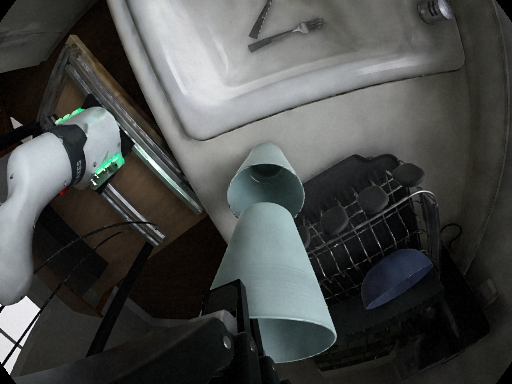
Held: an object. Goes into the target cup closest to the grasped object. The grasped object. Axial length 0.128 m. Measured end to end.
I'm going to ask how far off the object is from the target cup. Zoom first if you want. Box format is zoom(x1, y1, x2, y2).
zoom(130, 84, 430, 384)
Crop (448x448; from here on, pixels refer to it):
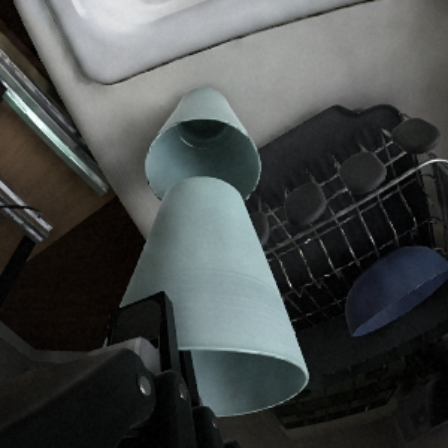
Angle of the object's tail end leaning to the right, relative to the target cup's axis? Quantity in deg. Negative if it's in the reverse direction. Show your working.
Leading end at [202, 208]
50 mm back along its center line: [201, 262]
If it were straight, that would be at [200, 263]
The difference has a component of 1.2 px to the right
At about 1.76 px/mm, that's 1.2 / 1.76 = 0.7 mm
Its tail end leans asin(0.7 / 50) = 1° that way, so its leading end points to the left
=> 1
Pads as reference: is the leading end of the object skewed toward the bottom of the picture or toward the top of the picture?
up
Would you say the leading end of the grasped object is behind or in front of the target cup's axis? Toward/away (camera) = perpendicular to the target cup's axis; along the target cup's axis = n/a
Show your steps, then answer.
Leading end at [202, 208], target cup at [203, 171]
Gap along the axis ≈ 31.4 mm
Pushed straight in, it lands at [203, 183]
Its miss has a component of 11.8 px away from the viewer
Scale that way ≈ 1.1 px/mm
Offset = 11.8 / 1.1 = 10.7 mm
=> behind
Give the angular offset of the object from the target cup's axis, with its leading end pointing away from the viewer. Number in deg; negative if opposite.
1
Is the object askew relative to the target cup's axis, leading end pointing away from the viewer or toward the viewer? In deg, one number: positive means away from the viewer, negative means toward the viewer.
1
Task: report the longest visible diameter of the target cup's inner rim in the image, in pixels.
112
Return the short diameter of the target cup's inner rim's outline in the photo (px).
95
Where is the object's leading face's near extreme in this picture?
[203, 174]
